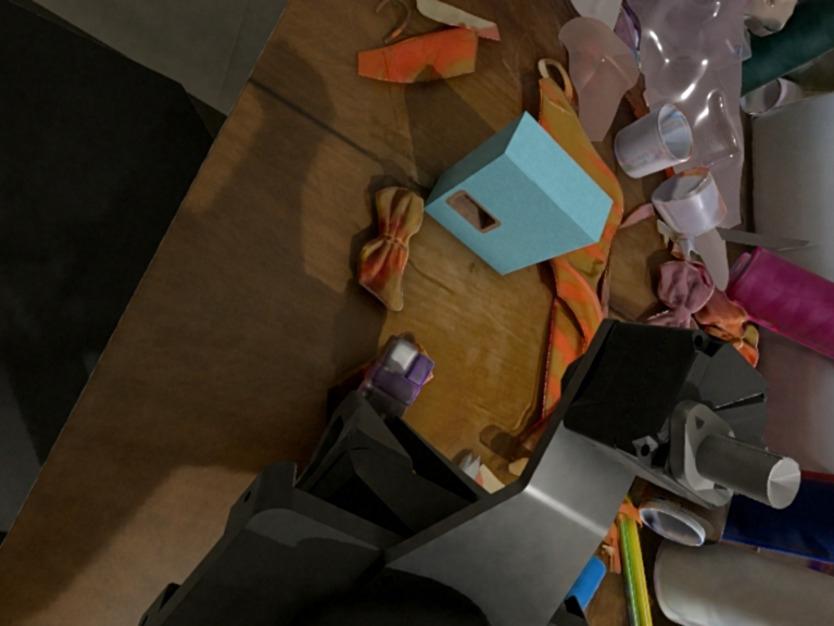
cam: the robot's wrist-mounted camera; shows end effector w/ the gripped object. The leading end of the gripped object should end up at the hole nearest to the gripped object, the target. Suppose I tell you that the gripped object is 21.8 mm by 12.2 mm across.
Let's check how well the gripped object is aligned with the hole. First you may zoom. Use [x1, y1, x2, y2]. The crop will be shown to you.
[260, 110, 640, 490]
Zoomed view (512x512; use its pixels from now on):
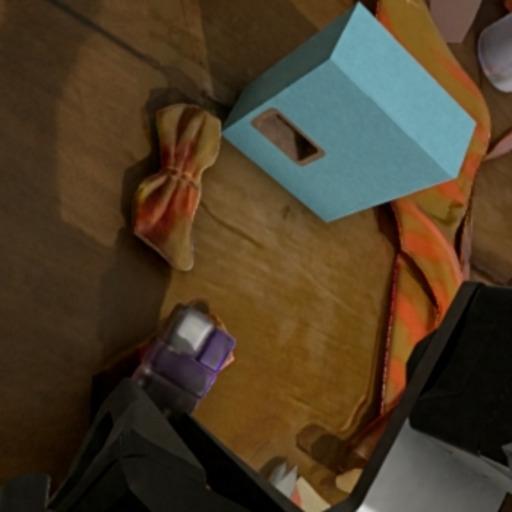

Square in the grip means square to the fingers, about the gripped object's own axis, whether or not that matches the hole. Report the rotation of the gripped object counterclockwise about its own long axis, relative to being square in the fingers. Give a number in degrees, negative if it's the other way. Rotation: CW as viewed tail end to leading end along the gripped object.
+3

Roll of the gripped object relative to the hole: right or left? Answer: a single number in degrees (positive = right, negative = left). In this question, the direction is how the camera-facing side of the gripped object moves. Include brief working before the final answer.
Across its leading end, its midline runs from (182, 301) to (233, 334)
Matched to the hole, that would run from (182, 302) to (232, 334)
So it's rolled about 2° left
=> -2

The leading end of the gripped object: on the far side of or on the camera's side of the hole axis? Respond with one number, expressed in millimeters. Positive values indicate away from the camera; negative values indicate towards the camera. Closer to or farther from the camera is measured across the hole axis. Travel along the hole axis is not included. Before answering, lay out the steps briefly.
Leading end at (208, 318), hole at (287, 138)
Gap along the axis ≈ 82.8 mm
Pushed straight in, it lands at (301, 133)
Its miss has a component of 10.6 px towards the camera
Scale that way ≈ 1.63 px/mm
Offset = 10.6 / 1.63 = 6.5 mm
=> -6.5

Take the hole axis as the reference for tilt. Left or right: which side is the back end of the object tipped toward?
Left

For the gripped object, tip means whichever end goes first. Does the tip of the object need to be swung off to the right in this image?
No.

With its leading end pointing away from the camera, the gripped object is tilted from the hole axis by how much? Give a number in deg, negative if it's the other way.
-16

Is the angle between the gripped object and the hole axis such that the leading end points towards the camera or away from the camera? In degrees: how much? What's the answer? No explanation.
Towards, 16°

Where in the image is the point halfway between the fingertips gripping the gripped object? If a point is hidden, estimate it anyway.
(143, 406)

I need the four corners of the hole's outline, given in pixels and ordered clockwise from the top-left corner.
(255, 125), (276, 111), (320, 151), (298, 162)

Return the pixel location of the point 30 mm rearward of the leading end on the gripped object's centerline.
(159, 398)

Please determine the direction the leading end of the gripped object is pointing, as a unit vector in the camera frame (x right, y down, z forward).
[0.52, -0.84, 0.12]

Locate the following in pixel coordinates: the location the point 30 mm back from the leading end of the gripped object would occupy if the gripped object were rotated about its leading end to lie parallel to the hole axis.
(166, 401)
